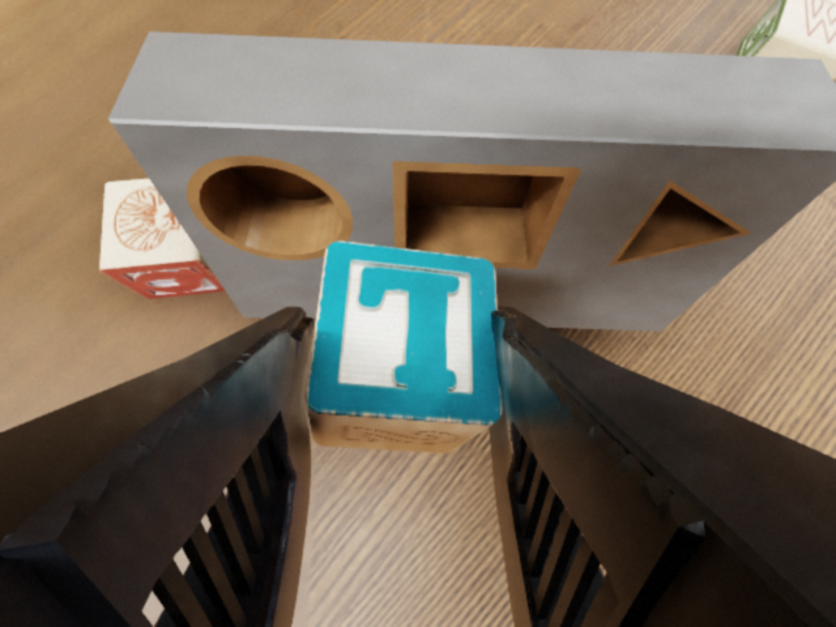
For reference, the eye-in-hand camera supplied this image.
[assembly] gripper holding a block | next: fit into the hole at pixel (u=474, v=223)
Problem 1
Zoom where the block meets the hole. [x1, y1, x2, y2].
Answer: [170, 10, 690, 530]
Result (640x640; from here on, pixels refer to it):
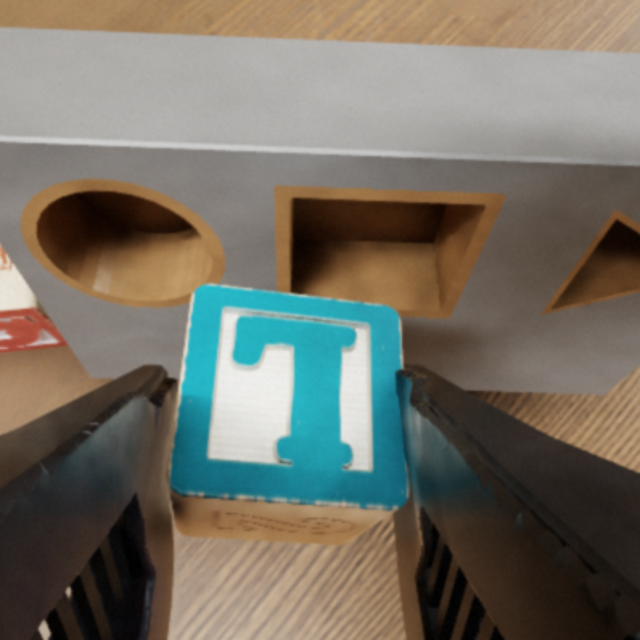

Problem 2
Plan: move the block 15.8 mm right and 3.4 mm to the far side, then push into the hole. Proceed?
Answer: Not yet. Turn the block 8.4° counterclockwise, as seen from its rear end. Then make that move, and guide it straight in.

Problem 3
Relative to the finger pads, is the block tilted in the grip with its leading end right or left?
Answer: right

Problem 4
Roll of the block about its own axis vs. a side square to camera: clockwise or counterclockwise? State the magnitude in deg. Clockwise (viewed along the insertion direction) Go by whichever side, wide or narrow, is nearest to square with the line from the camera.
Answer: 6.8° clockwise

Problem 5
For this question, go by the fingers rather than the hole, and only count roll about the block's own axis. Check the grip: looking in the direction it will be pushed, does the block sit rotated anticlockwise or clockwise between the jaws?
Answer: It sits rotated clockwise between the jaws.

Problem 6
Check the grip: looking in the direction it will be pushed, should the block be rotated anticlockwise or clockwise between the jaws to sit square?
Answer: It should be rotated anticlockwise between the jaws.

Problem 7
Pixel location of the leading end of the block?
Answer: [285, 341]

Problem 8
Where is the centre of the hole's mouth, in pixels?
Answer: [375, 262]

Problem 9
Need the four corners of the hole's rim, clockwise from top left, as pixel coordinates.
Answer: [290, 197], [486, 204], [440, 311], [289, 306]

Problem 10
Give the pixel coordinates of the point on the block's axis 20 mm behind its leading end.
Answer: [279, 456]

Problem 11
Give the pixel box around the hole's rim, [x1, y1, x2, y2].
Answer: [289, 197, 486, 311]

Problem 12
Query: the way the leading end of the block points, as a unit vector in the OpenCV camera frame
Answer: [0.03, -0.90, 0.43]

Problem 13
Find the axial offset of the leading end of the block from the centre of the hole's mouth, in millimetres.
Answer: 19.1
